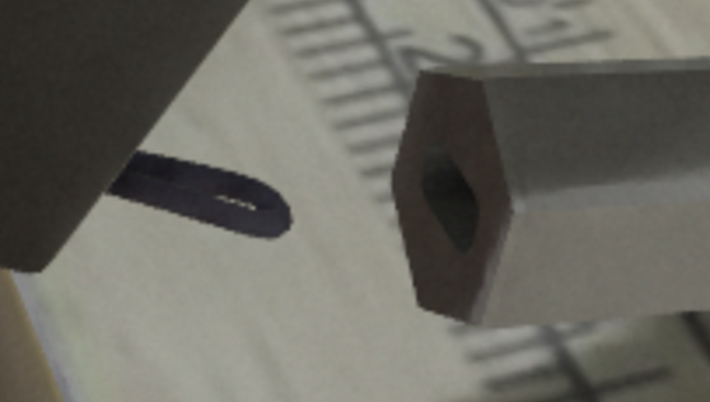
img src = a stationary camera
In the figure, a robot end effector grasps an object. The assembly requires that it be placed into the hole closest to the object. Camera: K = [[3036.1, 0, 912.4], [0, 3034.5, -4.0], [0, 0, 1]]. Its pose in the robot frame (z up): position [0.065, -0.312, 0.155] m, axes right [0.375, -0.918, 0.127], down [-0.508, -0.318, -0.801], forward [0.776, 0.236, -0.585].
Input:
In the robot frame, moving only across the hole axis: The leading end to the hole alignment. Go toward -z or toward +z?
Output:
+z
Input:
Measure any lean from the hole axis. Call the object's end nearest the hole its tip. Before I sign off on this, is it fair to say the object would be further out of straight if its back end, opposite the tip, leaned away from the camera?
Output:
No
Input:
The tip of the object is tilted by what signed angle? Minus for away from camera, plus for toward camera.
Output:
-14°
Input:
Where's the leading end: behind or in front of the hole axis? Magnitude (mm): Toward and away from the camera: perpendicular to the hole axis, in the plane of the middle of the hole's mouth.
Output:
Behind, 2.7 mm
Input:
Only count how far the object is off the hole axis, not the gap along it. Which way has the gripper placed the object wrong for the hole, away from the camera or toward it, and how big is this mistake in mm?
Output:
Away from the camera, 2.7 mm.
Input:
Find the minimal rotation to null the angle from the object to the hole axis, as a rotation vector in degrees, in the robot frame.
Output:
[-13, -16, -1]
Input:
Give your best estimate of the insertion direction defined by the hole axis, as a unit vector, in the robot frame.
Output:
[0.76, -0.62, -0.21]
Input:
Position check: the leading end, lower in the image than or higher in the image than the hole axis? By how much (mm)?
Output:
Lower, 0.5 mm
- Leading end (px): x=288, y=215
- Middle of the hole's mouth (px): x=449, y=196
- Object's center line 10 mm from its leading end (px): x=136, y=175
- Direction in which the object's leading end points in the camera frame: [0.65, 0.26, 0.71]
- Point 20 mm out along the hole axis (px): x=99, y=217
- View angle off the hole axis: 64°
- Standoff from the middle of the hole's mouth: 8.5 mm
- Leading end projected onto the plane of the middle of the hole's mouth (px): x=429, y=206
